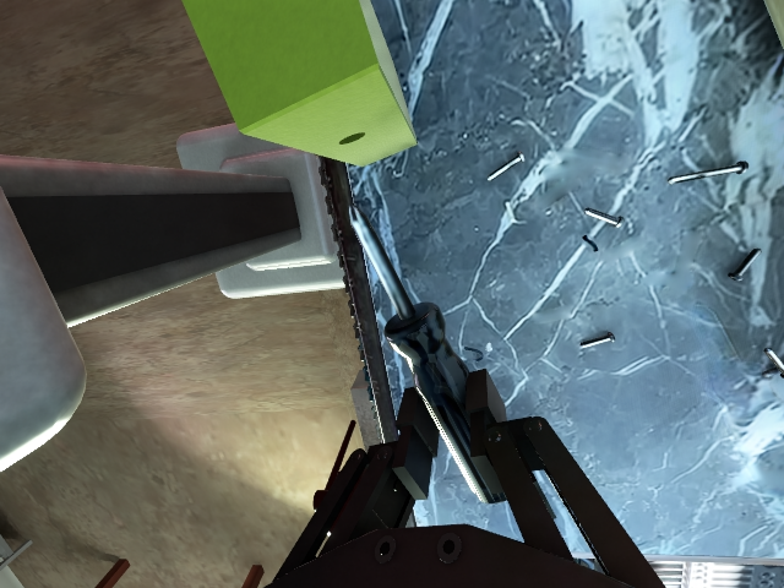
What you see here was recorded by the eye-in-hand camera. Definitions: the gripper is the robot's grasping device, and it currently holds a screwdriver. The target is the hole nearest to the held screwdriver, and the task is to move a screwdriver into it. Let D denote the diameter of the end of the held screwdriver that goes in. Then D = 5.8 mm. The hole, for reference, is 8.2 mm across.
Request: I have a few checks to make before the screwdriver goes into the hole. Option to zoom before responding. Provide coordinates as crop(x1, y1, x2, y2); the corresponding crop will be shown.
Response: crop(190, 60, 430, 300)
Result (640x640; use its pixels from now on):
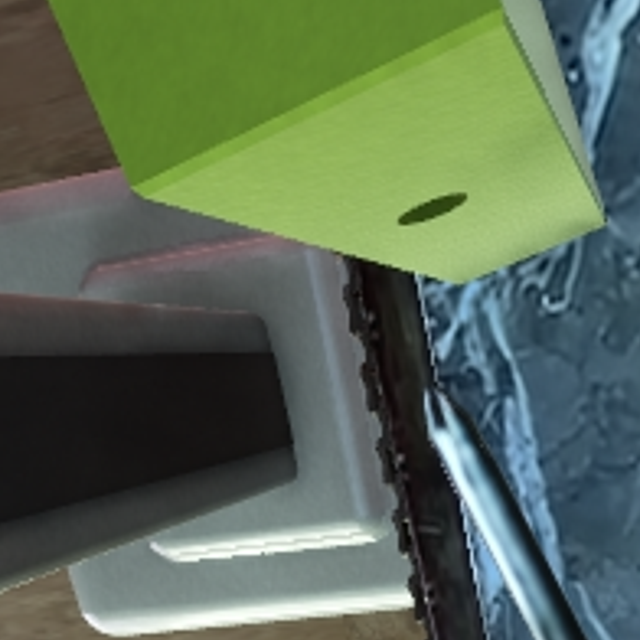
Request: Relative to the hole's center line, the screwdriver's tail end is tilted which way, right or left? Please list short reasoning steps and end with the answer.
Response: Leading end at (428, 384)
30 mm back along its center line: (546, 610)
If it were straight, that would be at (517, 622)
The difference has a component of 31.3 px right
At about 8.11 px/mm, that's 31.3 / 8.11 = 3.9 mm
Its tail end leans asin(3.9 / 30) = 7° that way, so its leading end points left
=> right
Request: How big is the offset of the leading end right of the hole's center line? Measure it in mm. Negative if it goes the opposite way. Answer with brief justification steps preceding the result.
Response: Leading end at (428, 384), hole at (432, 209)
Gap along the axis ≈ 16.6 mm
Pushed straight in, it lands at (373, 236)
Its miss has a component of 65.5 px left
Scale that way ≈ 9.23 px/mm
Offset = 65.5 / 9.23 = 7.1 mm
=> -7.1
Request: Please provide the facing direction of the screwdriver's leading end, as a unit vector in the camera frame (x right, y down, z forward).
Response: [-0.45, -0.86, -0.24]
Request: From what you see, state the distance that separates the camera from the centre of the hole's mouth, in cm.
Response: 10.1 cm
